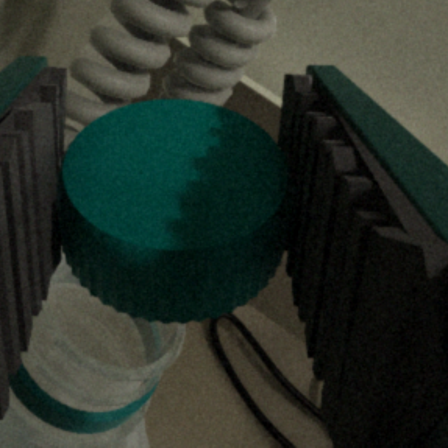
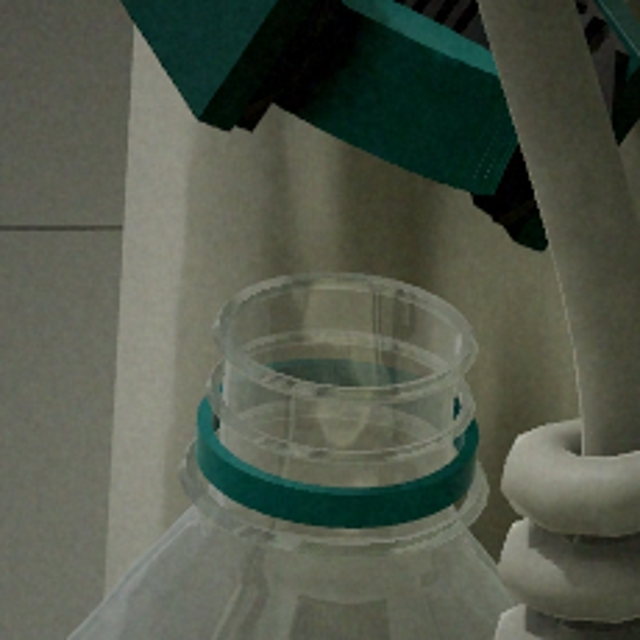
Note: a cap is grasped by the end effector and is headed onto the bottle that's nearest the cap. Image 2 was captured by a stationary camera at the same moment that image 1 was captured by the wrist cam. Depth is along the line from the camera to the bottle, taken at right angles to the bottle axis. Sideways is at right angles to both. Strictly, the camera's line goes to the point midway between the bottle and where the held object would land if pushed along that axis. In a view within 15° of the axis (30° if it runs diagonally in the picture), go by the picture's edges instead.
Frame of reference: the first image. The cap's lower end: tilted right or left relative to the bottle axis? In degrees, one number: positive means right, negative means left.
22
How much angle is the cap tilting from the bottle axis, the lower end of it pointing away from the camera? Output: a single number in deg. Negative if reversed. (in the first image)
16
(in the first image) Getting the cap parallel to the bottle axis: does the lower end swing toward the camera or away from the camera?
Toward
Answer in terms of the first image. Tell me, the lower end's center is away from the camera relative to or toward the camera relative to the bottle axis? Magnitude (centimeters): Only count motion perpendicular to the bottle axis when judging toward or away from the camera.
Toward, 0.32 cm
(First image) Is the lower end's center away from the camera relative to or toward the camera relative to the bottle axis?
Toward
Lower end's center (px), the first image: (173, 224)
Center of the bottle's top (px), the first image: (116, 296)
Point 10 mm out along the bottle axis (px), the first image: (142, 260)
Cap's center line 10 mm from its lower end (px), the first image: (175, 173)
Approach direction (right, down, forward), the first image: [-0.47, 0.75, 0.47]
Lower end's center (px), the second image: (354, 125)
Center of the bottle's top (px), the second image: (345, 329)
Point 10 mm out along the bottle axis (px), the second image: (352, 243)
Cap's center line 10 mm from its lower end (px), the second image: (397, 38)
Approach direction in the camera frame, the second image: [-0.08, 0.88, 0.47]
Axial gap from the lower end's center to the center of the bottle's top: 2.19 cm
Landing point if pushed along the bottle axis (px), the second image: (339, 314)
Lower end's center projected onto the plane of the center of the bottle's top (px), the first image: (109, 311)
